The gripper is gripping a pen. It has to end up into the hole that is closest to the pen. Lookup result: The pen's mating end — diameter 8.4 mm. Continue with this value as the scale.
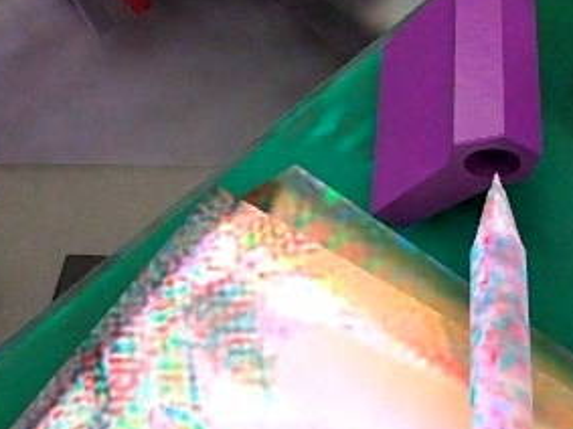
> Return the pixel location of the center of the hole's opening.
(492, 163)
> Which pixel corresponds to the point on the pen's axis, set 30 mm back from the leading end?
(500, 331)
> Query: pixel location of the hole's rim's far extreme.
(492, 177)
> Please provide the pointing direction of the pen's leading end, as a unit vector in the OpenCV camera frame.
[0.17, -0.79, 0.58]
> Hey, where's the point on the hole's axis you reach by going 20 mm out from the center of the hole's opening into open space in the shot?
(493, 267)
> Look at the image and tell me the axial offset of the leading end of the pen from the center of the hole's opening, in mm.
2.6 mm
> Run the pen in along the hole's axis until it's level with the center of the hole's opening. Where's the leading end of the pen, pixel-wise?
(496, 162)
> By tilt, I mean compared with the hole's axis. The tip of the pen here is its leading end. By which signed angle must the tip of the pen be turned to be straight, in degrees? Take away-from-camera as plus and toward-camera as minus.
-6°
